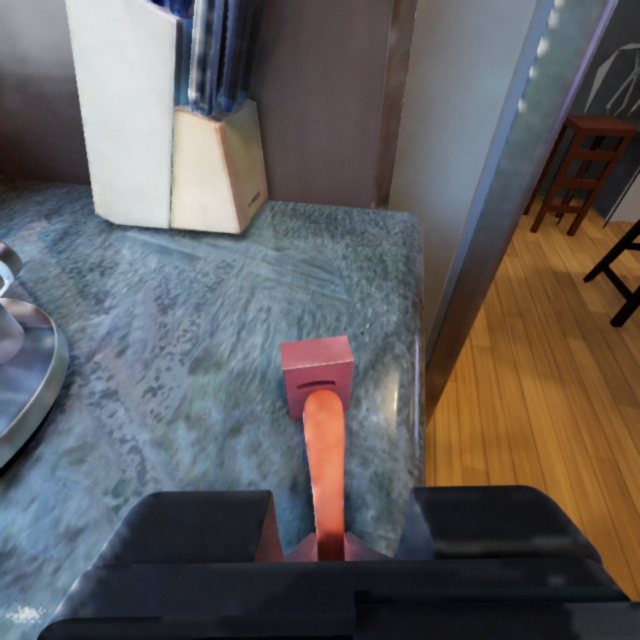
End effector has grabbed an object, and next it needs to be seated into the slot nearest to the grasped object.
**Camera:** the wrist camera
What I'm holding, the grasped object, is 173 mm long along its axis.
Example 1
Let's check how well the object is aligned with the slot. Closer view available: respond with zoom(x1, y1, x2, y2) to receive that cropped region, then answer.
zoom(200, 350, 410, 560)
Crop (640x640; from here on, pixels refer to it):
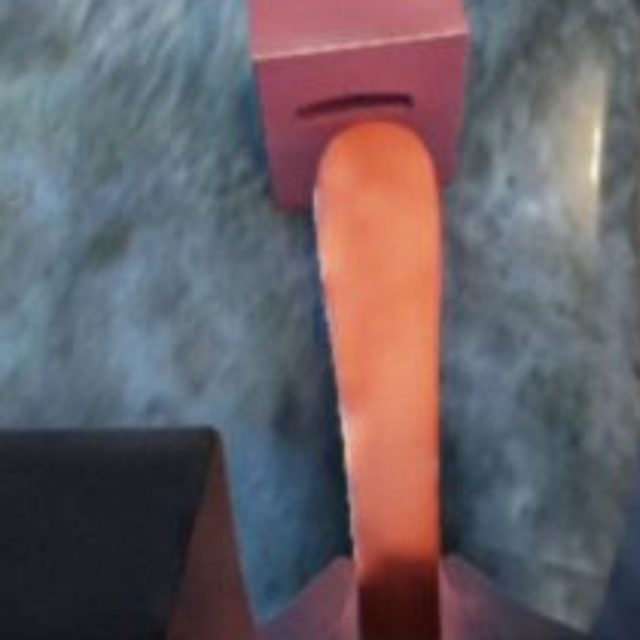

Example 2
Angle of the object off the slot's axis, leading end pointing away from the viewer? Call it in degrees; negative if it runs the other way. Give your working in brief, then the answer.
If it were straight, the object would be seen about 57° from end-on
It's seen about 62° from end-on
Its rear end leans 62 - 57 = 5° away from the viewer, so its leading end points toward the viewer
Answer: -5

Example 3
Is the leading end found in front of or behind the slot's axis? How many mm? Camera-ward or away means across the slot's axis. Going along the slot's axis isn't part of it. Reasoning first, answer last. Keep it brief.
Leading end at [374, 126], slot at [353, 107]
Gap along the axis ≈ 0.4 mm
Pushed straight in, it lands at [373, 124]
Its miss has a component of 20.4 px away from the viewer
Scale that way ≈ 3.03 px/mm
Offset = 20.4 / 3.03 = 6.7 mm
Answer: behind, 6.7 mm

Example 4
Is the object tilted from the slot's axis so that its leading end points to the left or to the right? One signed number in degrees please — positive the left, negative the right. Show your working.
Leading end at [374, 126]
50 mm back along its center line: [393, 413]
If it were straight, that would be at [425, 399]
The difference has a component of 33.5 px to the left
At about 6.44 px/mm, that's 33.5 / 6.44 = 5.2 mm
Its rear end leans asin(5.2 / 50) = 6° that way, so its leading end points to the right
Answer: -6

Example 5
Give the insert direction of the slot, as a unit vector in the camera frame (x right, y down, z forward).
[-0.15, -0.68, 0.71]

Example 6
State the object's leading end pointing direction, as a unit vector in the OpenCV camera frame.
[-0.06, -0.76, 0.64]
